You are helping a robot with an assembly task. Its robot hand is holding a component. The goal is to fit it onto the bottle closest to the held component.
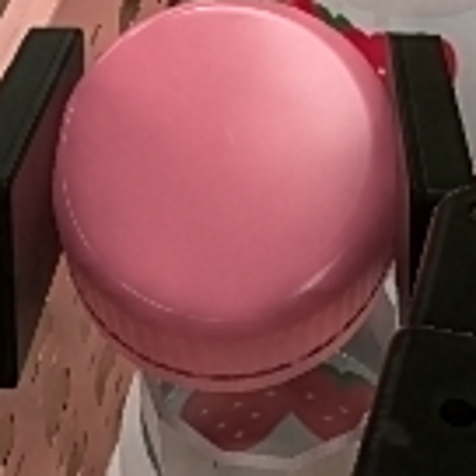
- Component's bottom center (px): [231, 207]
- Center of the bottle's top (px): [272, 327]
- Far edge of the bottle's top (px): [263, 210]
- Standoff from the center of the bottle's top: 19.6 mm
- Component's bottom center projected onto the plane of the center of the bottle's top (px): [239, 312]

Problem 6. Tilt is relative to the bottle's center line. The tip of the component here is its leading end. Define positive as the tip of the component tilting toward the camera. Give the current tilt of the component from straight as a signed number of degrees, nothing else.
-13.7

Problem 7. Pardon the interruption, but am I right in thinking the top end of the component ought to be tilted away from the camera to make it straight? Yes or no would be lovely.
Yes

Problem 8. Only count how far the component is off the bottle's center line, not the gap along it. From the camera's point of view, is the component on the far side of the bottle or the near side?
The far side

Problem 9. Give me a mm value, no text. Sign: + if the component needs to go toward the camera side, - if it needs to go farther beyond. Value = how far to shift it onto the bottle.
2.5
